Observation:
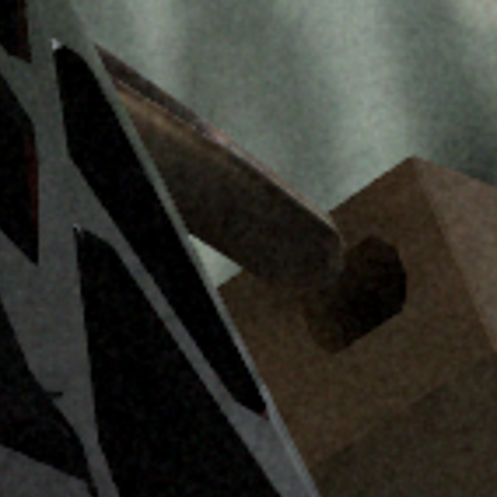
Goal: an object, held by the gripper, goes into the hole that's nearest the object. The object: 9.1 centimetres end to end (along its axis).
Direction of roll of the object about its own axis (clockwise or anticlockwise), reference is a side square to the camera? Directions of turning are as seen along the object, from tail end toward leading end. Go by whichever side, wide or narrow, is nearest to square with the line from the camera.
clockwise
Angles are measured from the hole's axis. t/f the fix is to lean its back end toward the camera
true
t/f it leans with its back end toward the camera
false
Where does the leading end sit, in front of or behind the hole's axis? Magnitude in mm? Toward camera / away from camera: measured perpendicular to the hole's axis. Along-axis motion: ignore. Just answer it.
2 mm behind
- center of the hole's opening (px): (353, 294)
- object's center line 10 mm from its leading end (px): (229, 200)
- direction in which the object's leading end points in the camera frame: [0.63, 0.56, 0.54]
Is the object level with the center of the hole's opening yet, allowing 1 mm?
yes
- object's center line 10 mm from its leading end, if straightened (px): (234, 242)
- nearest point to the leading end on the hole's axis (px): (349, 293)
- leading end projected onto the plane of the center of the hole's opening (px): (332, 273)
